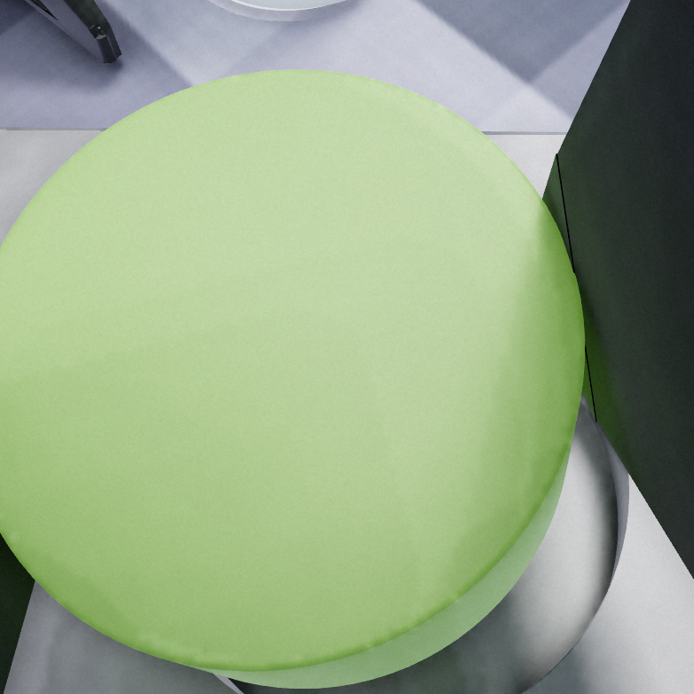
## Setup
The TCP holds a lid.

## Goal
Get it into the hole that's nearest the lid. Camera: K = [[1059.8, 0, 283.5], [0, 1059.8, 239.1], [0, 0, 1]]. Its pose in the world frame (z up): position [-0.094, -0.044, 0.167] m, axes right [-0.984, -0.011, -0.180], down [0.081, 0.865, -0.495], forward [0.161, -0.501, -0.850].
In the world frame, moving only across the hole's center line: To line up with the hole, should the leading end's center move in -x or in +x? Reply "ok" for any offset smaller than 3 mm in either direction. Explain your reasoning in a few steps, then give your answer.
Move right ≈ 4.2 mm, along [-0.94, -0.34, 0.00]
Move away from the camera ≈ -2.0 mm, along [0.34, -0.94, 0.00]
x: 4.2 × -0.94 + -2.0 × 0.34 = -4.6 mm
=> -x

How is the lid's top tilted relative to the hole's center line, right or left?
left

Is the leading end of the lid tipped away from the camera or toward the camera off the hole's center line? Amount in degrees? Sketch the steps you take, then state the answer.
If it were straight, the lid would be seen about 23° from end-on
It's seen about 19° from end-on
Its top leans 23 - 19 = 4° toward the camera, so its leading end points away from the camera
=> away, 4°

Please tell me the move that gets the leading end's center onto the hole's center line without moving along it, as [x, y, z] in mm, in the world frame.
[-4.7, 0.4, 0.0]

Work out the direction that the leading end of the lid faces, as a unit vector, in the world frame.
[-0.01, -0.07, -1.00]

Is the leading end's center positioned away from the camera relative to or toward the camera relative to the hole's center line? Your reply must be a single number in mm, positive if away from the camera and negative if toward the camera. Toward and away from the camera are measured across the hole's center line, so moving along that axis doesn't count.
2.0

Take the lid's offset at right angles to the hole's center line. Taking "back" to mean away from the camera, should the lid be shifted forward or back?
forward
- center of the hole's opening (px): (372, 466)
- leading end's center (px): (304, 410)
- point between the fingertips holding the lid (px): (260, 269)
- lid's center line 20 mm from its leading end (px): (261, 337)
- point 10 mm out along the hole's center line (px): (361, 436)
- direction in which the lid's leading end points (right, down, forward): [0.19, 0.43, 0.88]
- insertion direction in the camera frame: [0.18, 0.49, 0.85]
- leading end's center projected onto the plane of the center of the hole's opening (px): (329, 465)
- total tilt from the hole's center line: 4°
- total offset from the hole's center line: 4.7 mm
